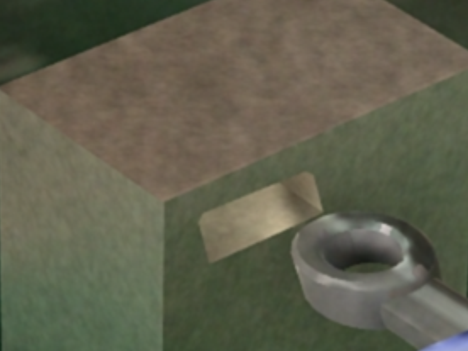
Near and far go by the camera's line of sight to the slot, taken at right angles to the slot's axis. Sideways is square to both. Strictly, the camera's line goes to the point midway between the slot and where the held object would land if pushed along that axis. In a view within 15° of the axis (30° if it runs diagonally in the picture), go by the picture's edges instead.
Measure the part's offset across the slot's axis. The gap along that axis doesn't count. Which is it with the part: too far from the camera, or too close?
Too close to the camera, 5 mm.
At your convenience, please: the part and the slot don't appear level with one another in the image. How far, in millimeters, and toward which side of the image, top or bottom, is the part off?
Toward the top, 2 mm
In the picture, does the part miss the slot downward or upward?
It misses upward in the picture.
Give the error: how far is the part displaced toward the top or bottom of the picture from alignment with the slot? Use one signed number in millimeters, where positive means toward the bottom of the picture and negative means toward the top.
-2 mm
